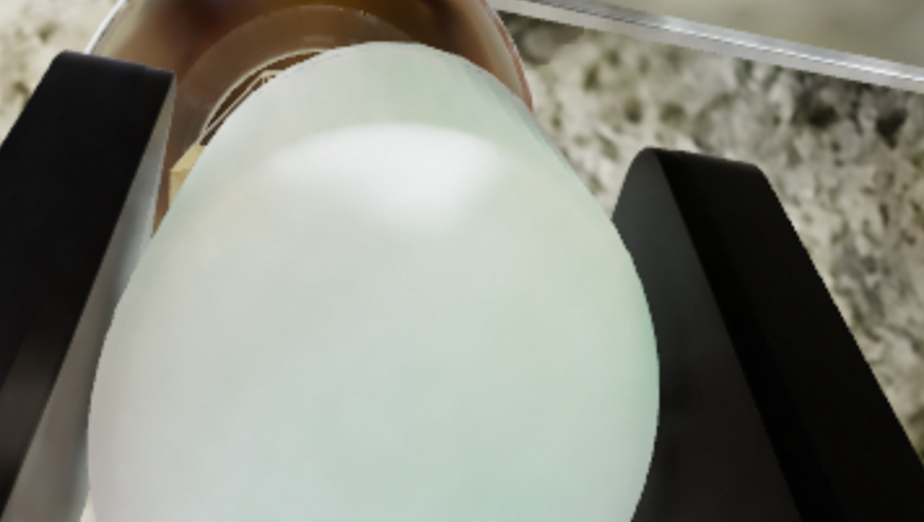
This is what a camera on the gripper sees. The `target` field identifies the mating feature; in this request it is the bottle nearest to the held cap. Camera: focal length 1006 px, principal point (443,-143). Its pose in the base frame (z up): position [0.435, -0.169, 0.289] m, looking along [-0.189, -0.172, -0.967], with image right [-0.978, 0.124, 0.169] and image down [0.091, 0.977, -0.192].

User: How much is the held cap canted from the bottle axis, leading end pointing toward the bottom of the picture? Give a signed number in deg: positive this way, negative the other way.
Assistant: -7.5
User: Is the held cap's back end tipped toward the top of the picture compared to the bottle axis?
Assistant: No
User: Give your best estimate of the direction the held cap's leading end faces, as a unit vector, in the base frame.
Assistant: [-0.06, -0.12, -0.99]
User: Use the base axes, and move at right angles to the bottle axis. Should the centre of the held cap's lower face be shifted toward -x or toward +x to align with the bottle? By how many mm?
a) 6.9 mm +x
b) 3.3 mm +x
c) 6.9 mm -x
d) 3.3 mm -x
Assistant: b
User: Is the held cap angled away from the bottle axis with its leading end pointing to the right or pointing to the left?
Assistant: Right
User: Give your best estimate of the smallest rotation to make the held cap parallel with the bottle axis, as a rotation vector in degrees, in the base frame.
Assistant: [7, -3, 0]
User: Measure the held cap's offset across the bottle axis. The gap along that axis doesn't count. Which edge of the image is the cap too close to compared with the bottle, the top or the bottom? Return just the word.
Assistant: bottom
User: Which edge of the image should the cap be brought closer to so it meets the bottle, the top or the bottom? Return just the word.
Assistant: top
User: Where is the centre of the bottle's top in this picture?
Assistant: (326,228)
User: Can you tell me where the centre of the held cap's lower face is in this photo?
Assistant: (375,247)
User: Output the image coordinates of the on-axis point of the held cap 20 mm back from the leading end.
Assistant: (396,363)
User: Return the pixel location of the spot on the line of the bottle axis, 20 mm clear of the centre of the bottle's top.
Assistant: (345,283)
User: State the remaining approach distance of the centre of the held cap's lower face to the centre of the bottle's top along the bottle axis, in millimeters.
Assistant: Unclear from nearly end-on: about 0 to 10 mm. A look from the side would settle it.
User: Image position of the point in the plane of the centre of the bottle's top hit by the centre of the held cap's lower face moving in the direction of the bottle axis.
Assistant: (370,238)
